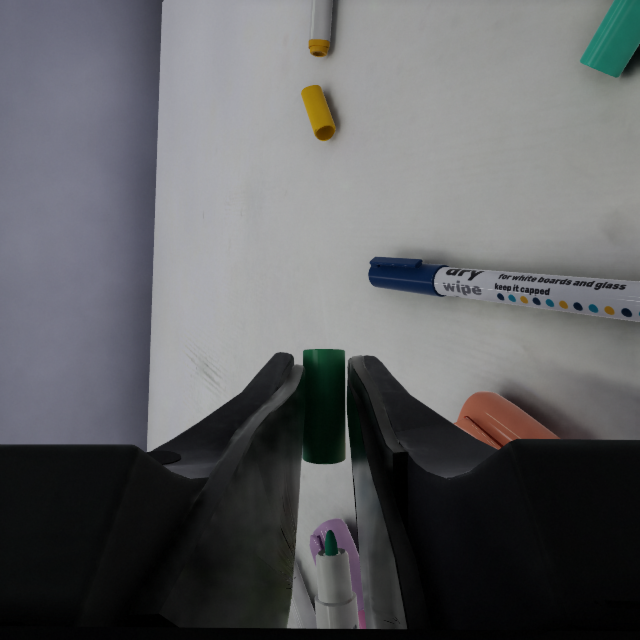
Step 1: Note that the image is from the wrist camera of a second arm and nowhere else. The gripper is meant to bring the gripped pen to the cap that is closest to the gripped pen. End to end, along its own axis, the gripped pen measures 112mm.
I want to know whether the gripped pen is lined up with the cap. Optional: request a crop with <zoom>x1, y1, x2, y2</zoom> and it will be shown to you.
<zoom>170, 350, 460, 640</zoom>
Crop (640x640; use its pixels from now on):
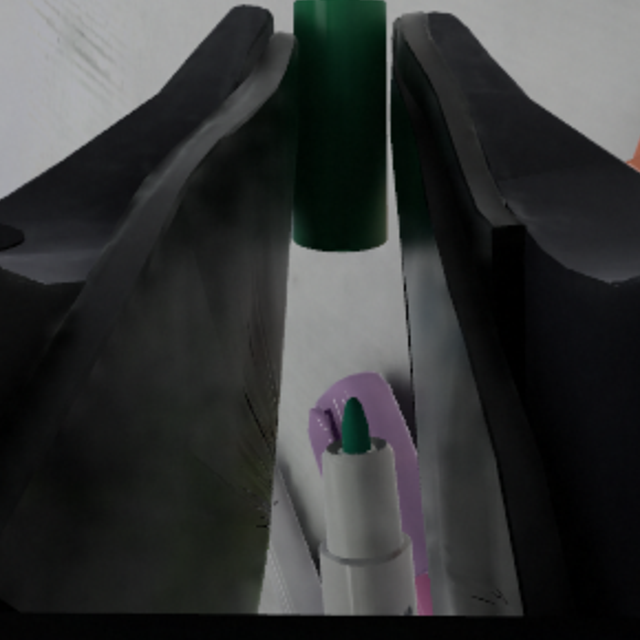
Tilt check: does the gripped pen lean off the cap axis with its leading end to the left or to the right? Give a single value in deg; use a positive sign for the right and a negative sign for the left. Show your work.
Leading end at (352, 397)
20 mm back along its center line: (366, 559)
If it were straight, that would be at (352, 557)
The difference has a component of 14.1 px to the right
At about 7.79 px/mm, that's 14.1 / 7.79 = 1.8 mm
Its tail end leans asin(1.8 / 20) = 5° that way, so its leading end points to the left
Answer: -5
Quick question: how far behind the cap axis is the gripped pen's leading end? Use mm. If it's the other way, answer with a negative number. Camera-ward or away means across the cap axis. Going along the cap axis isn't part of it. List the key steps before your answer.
Leading end at (352, 397), cap at (340, 243)
Gap along the axis ≈ 20.8 mm
Pushed straight in, it lands at (352, 234)
Its miss has a component of 9.2 px away from the viewer
Scale that way ≈ 1.32 px/mm
Offset = 9.2 / 1.32 = 7.0 mm
Answer: 7.0
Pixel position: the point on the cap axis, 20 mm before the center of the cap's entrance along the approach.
(339, 407)
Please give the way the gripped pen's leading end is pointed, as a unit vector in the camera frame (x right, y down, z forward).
[-0.09, -0.99, 0.13]
